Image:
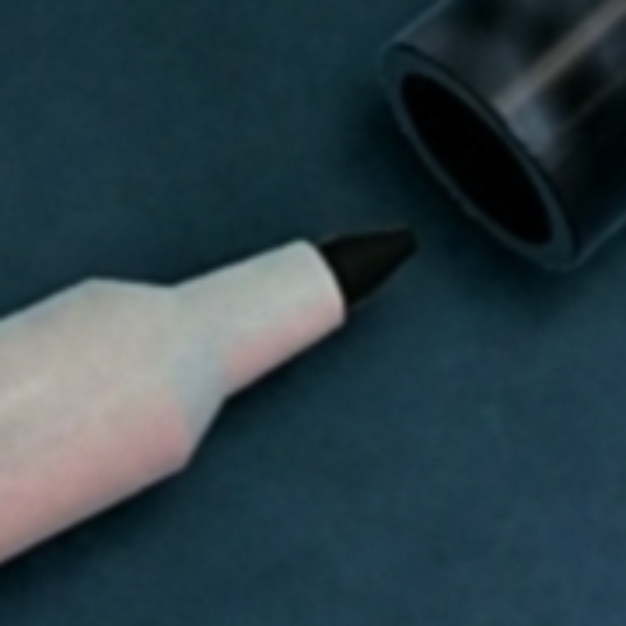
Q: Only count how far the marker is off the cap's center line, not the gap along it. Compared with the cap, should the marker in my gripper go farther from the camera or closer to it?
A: It should go closer to the camera.

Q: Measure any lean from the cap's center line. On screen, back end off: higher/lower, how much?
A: Higher, 14°

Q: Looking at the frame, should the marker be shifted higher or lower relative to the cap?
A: Higher
